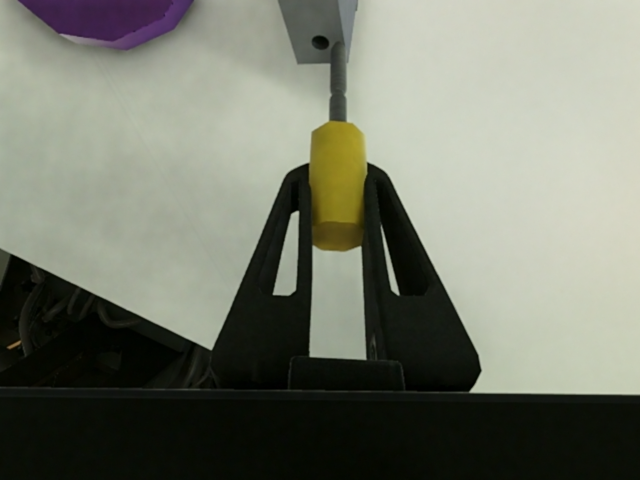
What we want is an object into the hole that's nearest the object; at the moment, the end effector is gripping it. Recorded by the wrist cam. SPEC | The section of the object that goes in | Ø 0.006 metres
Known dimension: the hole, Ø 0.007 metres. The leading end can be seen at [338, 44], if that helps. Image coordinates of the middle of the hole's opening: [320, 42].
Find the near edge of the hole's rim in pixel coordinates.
[321, 35]

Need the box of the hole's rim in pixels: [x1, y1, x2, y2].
[311, 35, 329, 49]

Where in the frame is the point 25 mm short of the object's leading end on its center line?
[338, 91]

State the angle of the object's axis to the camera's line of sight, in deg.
35

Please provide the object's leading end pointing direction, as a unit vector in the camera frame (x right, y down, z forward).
[0.03, -0.88, 0.48]

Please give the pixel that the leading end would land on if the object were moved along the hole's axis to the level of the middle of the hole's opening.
[339, 39]

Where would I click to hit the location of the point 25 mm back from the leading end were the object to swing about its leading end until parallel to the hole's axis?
[330, 99]

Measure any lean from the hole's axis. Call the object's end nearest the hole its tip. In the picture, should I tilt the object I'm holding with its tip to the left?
No

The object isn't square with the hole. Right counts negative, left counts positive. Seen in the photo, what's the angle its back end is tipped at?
-5°

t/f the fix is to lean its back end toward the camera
false

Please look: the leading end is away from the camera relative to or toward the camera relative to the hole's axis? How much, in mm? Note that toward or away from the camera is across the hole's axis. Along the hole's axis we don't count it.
3.5 mm toward

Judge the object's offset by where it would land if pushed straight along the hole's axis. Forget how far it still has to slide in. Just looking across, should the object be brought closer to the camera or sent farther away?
farther away
